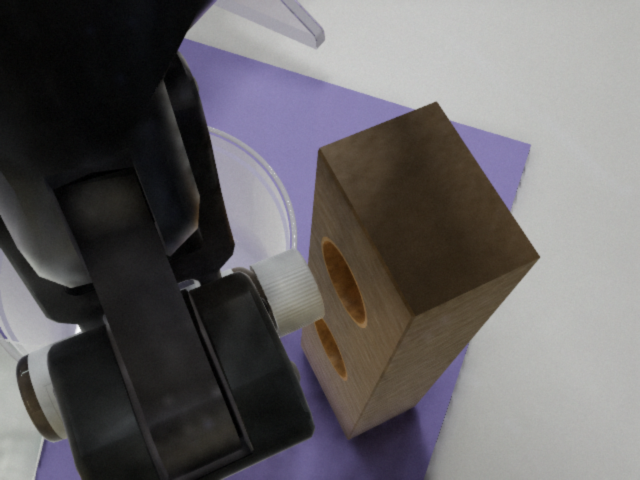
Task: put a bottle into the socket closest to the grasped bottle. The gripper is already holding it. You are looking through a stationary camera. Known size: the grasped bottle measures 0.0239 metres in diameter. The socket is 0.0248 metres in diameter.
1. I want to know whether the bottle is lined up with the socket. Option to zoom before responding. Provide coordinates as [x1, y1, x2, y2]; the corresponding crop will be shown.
[220, 180, 400, 360]
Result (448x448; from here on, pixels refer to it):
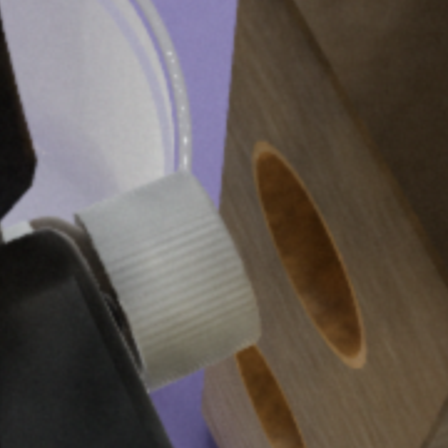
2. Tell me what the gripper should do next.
Swing the bottle's back end 2.1° towards the camera, pivoting on its leading end. Move the bottle 3.9 mm down in the image and 3.8 mm towards the camera. Then guide it straight in.
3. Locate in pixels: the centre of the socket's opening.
(307, 254)
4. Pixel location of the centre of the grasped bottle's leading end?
(223, 253)
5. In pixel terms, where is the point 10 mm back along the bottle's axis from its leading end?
(141, 289)
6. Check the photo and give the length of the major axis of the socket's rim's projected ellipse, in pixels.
226
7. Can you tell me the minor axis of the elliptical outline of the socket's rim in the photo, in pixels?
52
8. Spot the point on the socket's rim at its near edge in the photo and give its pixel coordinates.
(333, 244)
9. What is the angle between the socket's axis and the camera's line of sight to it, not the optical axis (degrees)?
76.6
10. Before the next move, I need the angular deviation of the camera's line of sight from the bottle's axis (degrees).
81.2
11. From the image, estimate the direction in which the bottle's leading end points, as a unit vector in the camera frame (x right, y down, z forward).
[0.90, -0.38, 0.19]
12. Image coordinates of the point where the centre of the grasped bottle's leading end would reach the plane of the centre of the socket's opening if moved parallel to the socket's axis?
(285, 226)
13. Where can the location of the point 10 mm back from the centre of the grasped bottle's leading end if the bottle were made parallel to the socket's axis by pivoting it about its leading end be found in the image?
(141, 290)
